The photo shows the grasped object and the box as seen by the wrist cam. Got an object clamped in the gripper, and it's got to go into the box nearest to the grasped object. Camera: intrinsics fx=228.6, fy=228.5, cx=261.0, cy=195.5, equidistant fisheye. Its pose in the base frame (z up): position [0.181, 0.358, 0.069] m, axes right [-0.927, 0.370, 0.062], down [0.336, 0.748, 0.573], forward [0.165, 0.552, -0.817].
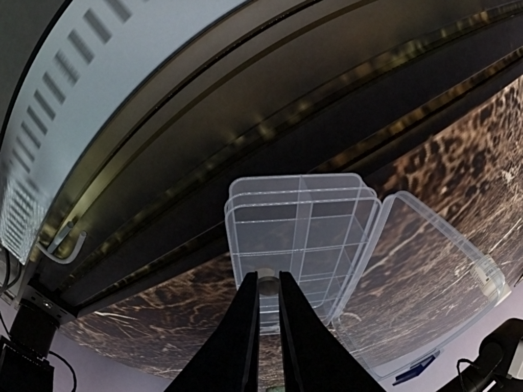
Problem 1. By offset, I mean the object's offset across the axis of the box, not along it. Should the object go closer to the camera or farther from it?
Closer
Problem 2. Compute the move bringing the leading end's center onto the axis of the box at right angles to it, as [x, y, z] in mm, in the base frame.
[-1.6, -3.8, 0.0]
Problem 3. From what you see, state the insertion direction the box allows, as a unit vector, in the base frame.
[0.00, 0.00, -1.00]
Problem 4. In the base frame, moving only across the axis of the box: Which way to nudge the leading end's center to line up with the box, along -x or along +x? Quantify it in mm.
-x, 2 mm
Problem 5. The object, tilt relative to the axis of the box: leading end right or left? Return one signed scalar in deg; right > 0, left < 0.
4
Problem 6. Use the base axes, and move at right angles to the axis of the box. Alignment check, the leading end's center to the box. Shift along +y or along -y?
-y
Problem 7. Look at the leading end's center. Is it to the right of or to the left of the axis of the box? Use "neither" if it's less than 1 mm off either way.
neither
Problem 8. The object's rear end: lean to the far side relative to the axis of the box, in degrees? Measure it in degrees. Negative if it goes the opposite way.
-5
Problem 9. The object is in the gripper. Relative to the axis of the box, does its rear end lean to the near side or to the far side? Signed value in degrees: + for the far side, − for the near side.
-5
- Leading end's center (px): (268, 282)
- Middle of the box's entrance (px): (268, 269)
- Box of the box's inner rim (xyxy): [232, 250, 303, 285]
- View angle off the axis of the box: 54°
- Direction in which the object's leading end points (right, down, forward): [0.01, -0.51, 0.86]
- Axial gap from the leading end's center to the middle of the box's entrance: 4 mm
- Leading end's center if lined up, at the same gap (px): (269, 276)
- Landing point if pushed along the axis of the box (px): (268, 274)
